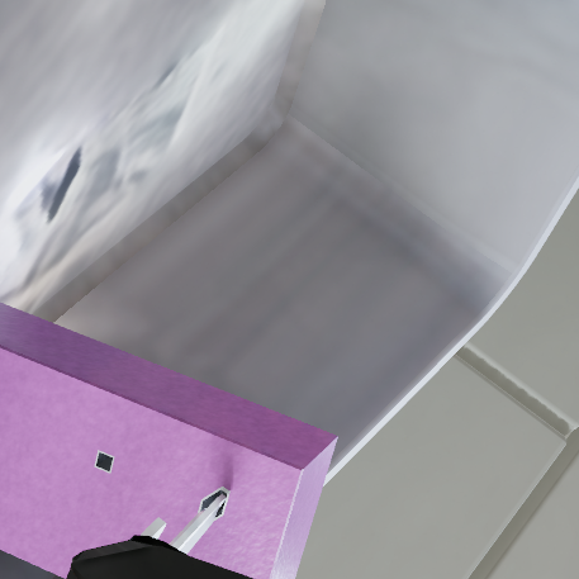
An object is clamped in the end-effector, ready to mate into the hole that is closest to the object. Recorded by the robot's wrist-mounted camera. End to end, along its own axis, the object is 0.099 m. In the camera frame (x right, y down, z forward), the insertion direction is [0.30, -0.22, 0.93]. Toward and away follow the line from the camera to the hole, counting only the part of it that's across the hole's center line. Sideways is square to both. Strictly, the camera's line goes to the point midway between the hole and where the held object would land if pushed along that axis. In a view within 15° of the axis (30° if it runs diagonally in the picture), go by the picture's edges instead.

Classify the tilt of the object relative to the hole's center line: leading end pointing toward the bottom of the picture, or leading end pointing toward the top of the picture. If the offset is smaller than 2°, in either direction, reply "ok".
up

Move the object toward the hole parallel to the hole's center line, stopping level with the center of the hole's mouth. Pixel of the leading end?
[222, 499]

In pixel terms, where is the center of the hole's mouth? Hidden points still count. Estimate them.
[212, 507]

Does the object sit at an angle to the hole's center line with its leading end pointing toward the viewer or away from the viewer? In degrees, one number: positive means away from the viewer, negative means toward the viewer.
3

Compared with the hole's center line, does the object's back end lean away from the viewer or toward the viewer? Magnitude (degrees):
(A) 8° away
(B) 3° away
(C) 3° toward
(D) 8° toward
C

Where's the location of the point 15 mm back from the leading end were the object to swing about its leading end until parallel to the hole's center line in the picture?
[182, 533]

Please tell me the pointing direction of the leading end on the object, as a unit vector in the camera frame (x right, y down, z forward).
[0.23, -0.24, 0.94]

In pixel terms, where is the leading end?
[221, 499]

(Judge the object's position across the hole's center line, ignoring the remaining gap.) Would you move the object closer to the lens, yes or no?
No

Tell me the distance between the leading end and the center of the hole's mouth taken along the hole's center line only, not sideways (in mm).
0.4 mm

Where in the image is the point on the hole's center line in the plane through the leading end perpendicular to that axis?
[211, 508]

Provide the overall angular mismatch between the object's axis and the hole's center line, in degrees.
5°
